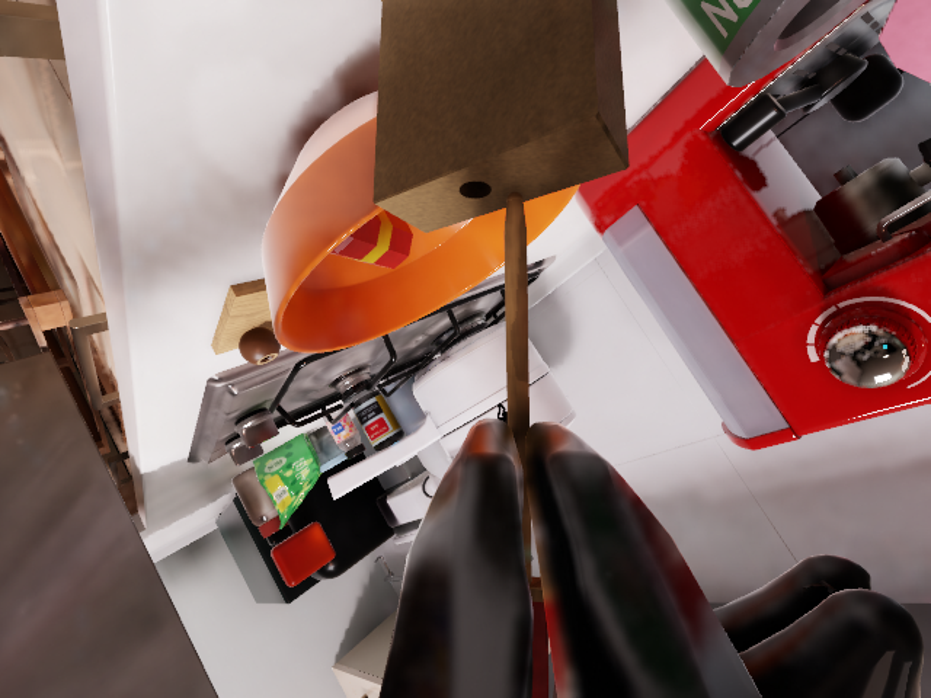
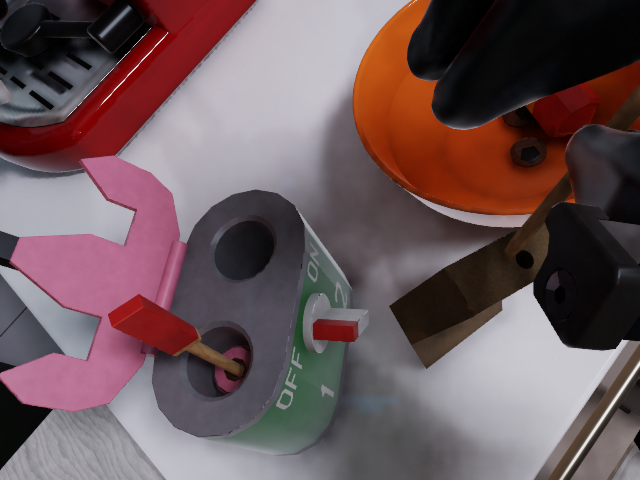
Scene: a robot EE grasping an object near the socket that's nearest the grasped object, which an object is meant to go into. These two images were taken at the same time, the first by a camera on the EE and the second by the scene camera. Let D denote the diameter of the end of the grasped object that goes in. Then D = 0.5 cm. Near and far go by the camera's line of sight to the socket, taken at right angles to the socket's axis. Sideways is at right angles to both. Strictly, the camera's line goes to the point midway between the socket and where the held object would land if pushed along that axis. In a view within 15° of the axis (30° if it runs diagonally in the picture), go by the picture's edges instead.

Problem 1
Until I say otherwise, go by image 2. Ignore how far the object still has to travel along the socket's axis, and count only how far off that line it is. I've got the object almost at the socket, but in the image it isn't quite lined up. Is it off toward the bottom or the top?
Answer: top
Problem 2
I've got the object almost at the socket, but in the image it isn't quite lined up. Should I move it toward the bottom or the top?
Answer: bottom
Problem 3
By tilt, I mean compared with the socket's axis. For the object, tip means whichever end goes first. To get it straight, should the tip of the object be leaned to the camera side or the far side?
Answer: Lean it 8° to the far side.
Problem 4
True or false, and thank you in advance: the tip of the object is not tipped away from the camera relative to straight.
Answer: True
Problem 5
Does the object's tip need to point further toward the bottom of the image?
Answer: No
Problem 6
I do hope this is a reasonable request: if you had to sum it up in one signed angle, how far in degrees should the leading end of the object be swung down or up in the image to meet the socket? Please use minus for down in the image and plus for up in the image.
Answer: +14°
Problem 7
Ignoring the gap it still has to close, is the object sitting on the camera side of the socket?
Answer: Yes
